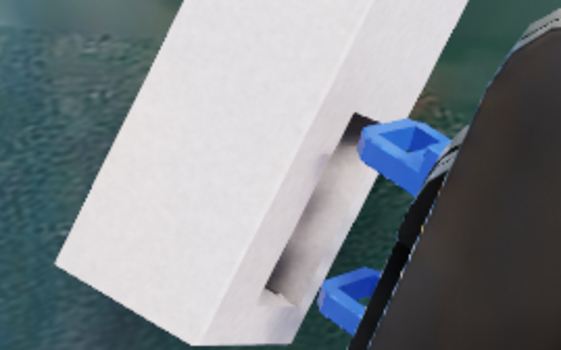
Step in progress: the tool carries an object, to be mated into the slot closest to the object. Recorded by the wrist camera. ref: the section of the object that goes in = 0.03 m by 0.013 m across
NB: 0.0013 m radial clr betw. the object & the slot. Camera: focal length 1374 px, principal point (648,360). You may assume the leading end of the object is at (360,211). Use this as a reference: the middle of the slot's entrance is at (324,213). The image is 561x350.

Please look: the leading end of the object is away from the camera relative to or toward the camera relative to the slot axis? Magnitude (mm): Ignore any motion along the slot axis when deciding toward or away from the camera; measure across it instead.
6.3 mm toward
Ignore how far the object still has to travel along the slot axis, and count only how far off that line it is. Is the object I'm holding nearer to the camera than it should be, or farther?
It's nearer than it should be.
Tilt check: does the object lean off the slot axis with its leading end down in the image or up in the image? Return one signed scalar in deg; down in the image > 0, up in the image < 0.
-4
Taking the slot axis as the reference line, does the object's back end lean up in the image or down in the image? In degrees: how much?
4 deg down
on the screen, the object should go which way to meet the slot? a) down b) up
a
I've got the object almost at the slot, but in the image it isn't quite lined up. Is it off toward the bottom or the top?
top
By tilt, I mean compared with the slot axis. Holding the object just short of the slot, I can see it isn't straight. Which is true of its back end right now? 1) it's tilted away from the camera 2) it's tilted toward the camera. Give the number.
2
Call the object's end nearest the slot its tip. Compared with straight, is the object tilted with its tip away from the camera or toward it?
It's tilted with its tip away from the camera.
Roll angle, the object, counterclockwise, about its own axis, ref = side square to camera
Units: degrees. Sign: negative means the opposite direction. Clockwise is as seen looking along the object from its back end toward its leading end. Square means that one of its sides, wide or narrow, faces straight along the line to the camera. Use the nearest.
+33
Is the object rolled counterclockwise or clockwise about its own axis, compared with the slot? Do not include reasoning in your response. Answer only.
counterclockwise
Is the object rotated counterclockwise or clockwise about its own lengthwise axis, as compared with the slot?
counterclockwise
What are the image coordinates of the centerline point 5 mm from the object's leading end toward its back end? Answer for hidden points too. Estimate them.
(384,227)
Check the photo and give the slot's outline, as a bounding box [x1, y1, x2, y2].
[254, 111, 391, 307]
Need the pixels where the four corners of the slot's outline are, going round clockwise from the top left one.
(353,111), (391,127), (298,307), (254,305)
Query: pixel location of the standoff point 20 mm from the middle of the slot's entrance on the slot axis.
(434,275)
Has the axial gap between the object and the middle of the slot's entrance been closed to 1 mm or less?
no
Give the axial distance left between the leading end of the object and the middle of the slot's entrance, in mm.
7.2
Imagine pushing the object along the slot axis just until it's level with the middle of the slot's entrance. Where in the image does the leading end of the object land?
(320,188)
